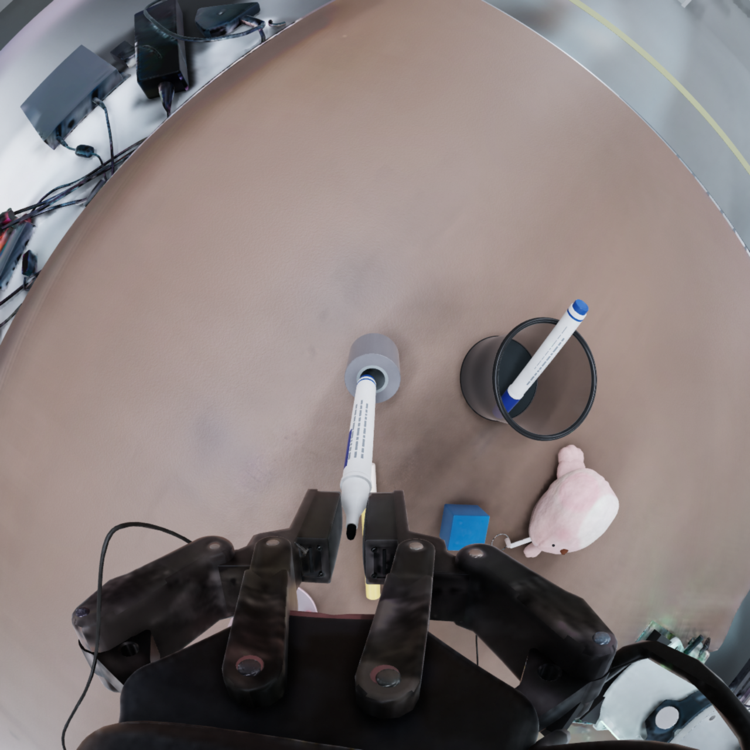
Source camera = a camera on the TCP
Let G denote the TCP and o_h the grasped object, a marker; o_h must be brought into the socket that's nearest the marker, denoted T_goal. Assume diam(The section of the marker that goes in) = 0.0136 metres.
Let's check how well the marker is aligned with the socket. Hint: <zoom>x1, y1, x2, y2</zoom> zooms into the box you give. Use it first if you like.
<zoom>330, 350, 430, 450</zoom>
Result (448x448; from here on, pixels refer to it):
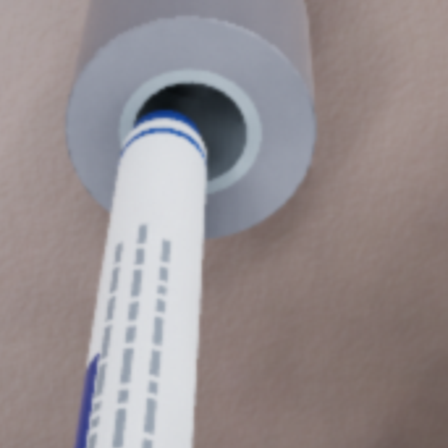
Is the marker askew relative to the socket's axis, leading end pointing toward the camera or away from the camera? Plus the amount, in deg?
0 deg
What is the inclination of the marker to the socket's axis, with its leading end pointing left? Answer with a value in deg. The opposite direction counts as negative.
0
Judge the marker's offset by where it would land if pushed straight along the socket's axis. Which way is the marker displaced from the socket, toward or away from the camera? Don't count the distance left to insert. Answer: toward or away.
away
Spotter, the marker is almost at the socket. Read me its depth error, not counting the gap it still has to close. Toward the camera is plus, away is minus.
-1.6 mm
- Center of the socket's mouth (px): (190, 133)
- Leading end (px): (165, 141)
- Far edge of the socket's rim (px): (186, 183)
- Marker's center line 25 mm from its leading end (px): (157, 220)
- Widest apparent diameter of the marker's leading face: 72 px
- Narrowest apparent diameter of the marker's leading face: 63 px
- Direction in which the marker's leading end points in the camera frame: [0.03, -0.45, 0.89]
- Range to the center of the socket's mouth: 27.1 cm
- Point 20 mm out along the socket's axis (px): (186, 196)
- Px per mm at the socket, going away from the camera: 5.6
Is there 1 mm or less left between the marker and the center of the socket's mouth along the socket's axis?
Yes
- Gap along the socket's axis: 0.0002 m
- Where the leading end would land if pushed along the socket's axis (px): (165, 140)
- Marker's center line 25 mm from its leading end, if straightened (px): (158, 221)
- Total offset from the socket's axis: 0.0041 m
